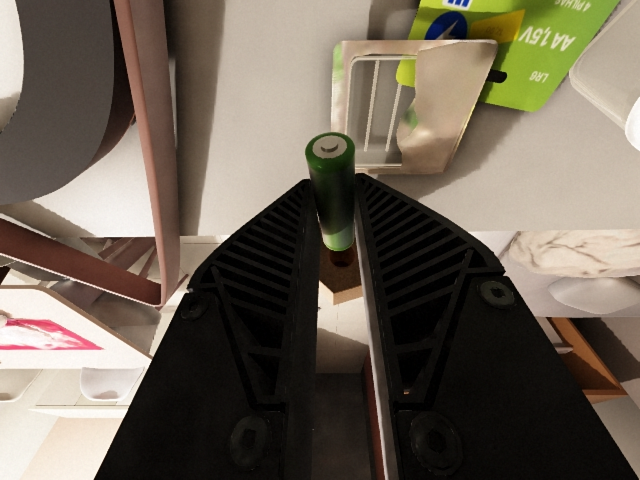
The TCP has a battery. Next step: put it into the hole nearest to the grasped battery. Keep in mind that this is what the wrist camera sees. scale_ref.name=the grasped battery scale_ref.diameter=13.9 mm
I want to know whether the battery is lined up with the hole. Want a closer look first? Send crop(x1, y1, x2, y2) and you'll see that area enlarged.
crop(260, 100, 440, 280)
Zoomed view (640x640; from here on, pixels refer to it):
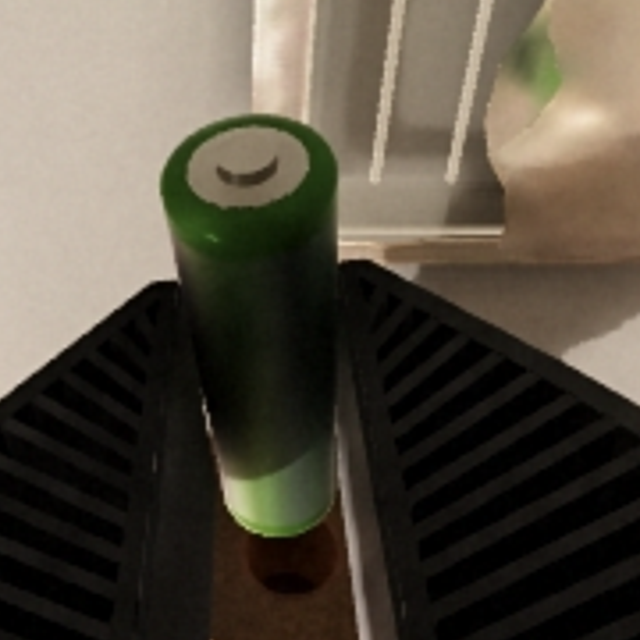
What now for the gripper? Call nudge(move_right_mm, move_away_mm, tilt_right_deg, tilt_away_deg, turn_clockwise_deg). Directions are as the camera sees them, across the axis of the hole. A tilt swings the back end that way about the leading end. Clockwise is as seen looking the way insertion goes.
nudge(2.1, 5.5, 4, -5, 0)
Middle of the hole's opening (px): [291, 551]
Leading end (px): [280, 491]
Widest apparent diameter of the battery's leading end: 110 px
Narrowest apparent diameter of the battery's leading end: 94 px
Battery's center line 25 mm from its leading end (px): [267, 365]
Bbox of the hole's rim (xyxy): [245, 510, 337, 594]
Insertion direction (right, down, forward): [0.05, 0.43, 0.90]
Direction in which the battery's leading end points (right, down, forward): [0.12, 0.51, 0.85]
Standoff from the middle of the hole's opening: 33.7 mm
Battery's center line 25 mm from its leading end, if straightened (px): [284, 382]
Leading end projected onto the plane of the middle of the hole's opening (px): [276, 581]
